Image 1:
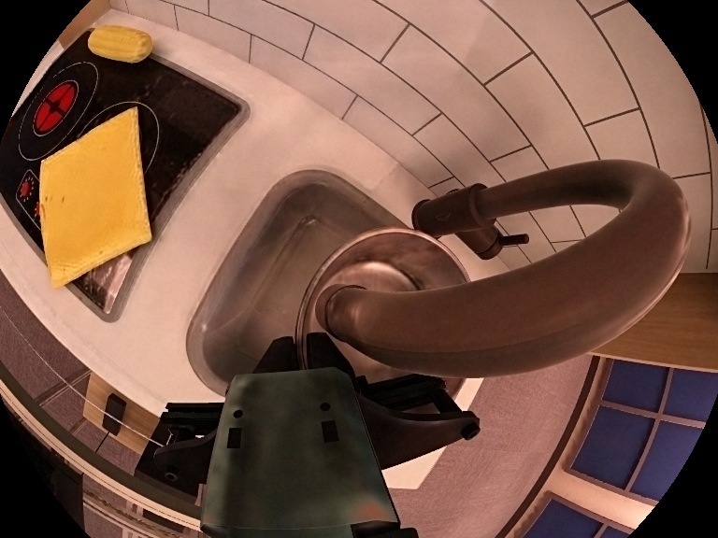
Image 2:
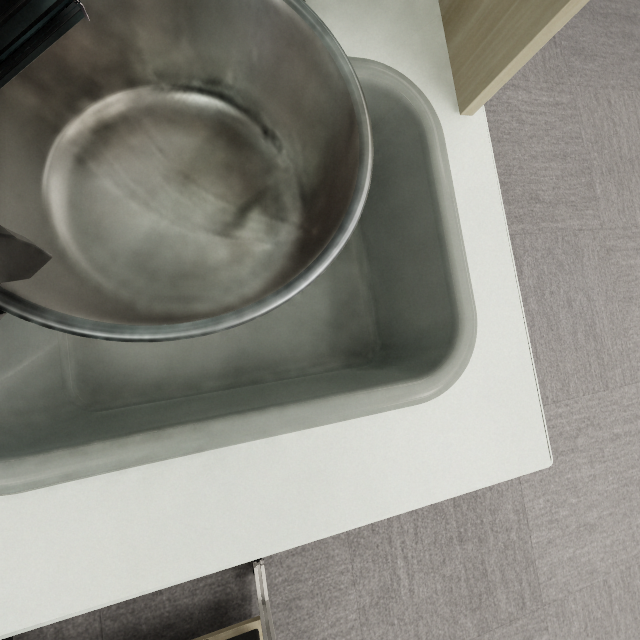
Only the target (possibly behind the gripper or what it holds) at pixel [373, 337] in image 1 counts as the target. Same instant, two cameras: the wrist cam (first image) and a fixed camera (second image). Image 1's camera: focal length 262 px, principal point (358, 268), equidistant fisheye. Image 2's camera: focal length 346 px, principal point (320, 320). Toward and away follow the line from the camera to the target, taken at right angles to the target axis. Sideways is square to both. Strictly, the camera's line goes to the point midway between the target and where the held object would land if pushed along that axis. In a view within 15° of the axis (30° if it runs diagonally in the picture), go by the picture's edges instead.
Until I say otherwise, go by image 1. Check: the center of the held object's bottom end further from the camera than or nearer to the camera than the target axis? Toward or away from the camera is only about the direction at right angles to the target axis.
Nearer
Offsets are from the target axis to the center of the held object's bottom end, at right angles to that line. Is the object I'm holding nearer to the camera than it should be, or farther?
It's nearer than it should be.
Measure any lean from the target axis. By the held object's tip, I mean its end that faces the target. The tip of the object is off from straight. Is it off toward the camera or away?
away
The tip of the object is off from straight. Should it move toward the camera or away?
toward
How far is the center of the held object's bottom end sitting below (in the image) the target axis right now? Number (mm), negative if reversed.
-6
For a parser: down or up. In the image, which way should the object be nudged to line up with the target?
down
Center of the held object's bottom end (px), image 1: (367, 326)
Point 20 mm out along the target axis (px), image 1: (386, 344)
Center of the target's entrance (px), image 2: (227, 228)
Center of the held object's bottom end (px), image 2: (185, 206)
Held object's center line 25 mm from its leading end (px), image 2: (173, 168)
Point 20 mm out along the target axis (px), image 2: (227, 208)
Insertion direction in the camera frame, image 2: [-0.27, 0.11, 0.96]
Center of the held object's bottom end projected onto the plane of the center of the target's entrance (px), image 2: (188, 218)
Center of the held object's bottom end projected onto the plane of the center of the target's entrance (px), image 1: (361, 323)
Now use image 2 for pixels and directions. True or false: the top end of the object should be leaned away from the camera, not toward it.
False
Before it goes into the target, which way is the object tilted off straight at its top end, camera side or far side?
Far side
